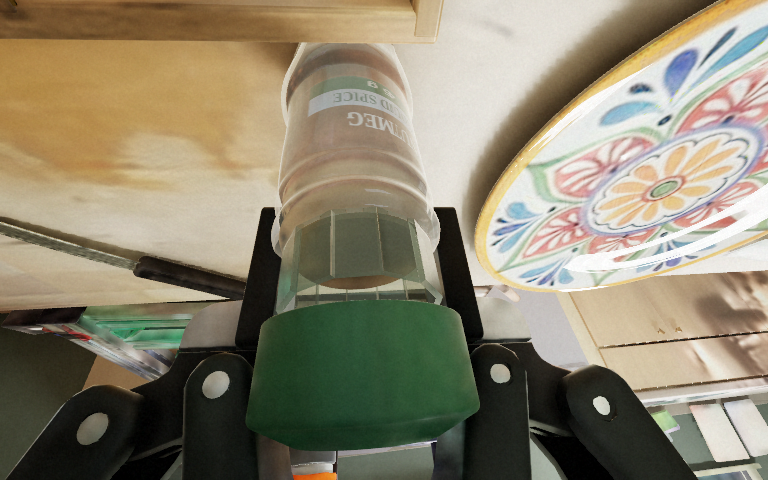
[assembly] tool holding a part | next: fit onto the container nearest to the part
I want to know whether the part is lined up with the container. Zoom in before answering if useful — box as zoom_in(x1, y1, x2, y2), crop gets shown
zoom_in(220, 170, 490, 440)
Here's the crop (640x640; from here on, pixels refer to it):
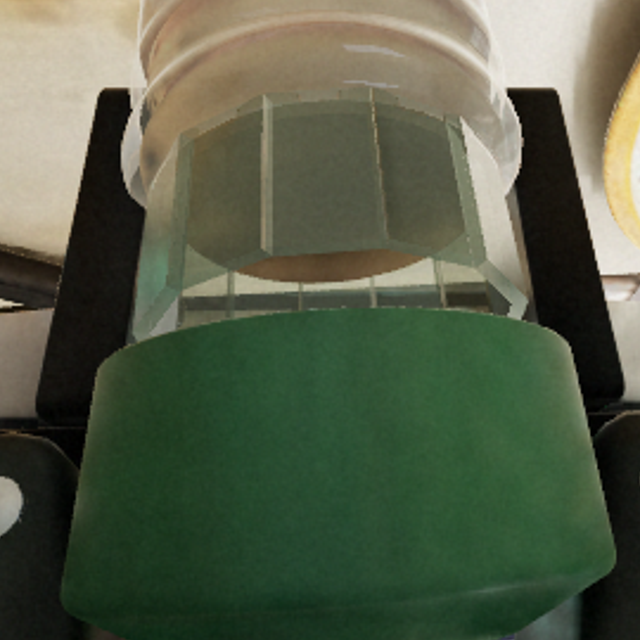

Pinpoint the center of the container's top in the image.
(335, 337)

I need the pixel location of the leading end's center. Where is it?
(339, 373)

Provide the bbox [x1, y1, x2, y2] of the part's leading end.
[96, 305, 570, 412]

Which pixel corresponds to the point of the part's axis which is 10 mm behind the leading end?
(343, 498)

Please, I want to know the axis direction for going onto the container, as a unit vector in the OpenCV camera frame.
[-0.09, -0.81, 0.59]

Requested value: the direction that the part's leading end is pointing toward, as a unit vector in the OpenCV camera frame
[-0.06, -0.88, 0.46]

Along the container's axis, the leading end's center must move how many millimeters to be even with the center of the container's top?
3 mm

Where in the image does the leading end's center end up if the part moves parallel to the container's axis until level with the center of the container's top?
(337, 337)

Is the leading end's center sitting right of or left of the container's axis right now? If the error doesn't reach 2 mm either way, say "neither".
neither

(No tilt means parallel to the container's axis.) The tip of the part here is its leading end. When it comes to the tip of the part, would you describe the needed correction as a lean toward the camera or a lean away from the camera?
Away

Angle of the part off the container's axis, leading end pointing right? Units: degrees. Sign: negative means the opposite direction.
1

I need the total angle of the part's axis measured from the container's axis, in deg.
9
